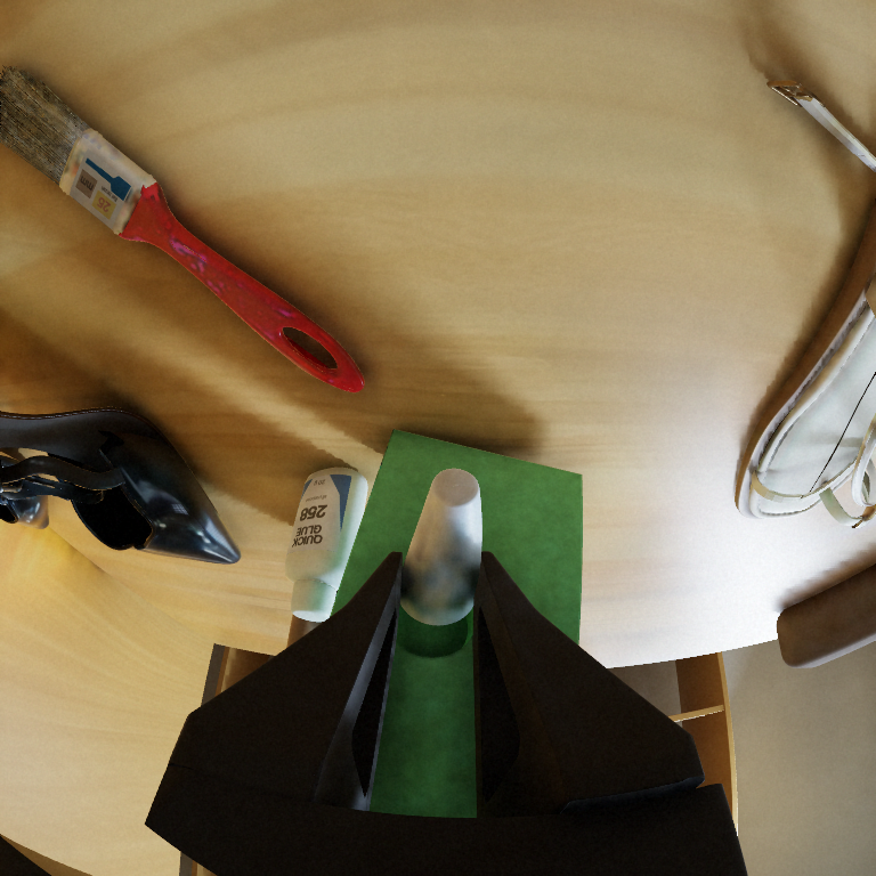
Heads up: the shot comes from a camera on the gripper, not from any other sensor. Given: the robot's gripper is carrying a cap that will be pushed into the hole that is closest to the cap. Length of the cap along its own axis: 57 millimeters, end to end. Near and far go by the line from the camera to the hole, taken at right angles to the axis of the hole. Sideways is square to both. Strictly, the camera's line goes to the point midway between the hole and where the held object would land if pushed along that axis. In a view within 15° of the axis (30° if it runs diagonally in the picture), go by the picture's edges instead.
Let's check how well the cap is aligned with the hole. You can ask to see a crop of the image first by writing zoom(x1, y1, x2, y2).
zoom(310, 410, 620, 720)
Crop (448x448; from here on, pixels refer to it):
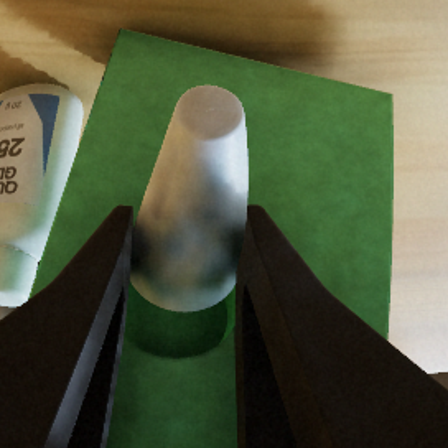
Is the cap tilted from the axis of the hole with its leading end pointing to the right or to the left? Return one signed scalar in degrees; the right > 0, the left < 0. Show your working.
Leading end at (182, 262)
50 mm back along its center line: (205, 136)
If it were straight, that would be at (232, 139)
The difference has a component of 26.2 px to the left
At about 7.31 px/mm, that's 26.2 / 7.31 = 3.6 mm
Its rear end leans asin(3.6 / 50) = 4° that way, so its leading end points to the right
So: +4
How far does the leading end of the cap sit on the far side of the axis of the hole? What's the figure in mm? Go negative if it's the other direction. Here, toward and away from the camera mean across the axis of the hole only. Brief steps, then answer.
Leading end at (182, 262), hole at (173, 297)
Gap along the axis ≈ 9.7 mm
Pushed straight in, it lands at (176, 277)
Its miss has a component of 19.4 px further from the camera
Scale that way ≈ 4.27 px/mm
Offset = 19.4 / 4.27 = 4.5 mm
So: +4.5
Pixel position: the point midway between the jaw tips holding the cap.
(186, 231)
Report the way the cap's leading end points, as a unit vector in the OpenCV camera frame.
[-0.07, 0.65, 0.76]
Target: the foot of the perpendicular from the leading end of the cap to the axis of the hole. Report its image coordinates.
(179, 283)
